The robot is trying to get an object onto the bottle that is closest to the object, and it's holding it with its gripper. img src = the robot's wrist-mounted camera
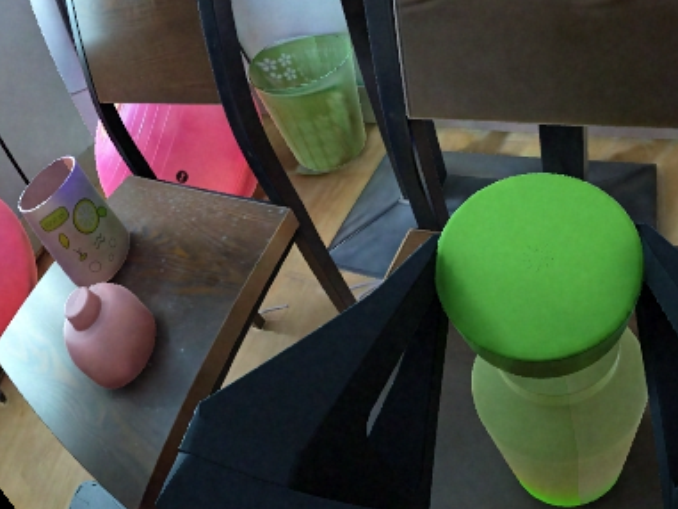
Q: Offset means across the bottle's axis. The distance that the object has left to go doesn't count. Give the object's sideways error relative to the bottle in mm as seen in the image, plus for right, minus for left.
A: -2.5 mm
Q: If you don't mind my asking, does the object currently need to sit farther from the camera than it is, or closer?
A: farther
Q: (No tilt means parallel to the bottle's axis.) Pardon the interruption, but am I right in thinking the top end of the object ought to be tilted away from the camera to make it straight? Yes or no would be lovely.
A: Yes
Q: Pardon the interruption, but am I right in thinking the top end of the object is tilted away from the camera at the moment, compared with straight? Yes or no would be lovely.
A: No
